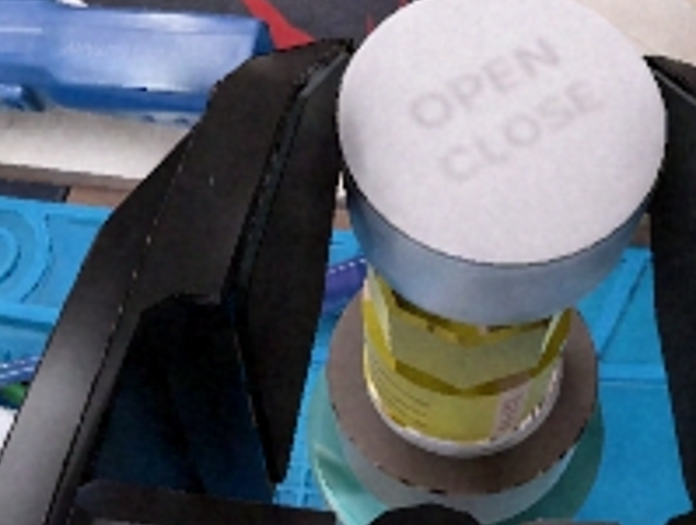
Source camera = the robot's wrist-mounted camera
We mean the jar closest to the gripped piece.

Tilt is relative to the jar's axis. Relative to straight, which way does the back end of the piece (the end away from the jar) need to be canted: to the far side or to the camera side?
Far side
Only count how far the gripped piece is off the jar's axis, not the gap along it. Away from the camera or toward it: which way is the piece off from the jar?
toward
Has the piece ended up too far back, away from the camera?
No
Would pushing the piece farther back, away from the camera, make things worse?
No
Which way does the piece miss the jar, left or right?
right
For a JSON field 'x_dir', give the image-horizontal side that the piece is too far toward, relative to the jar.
right
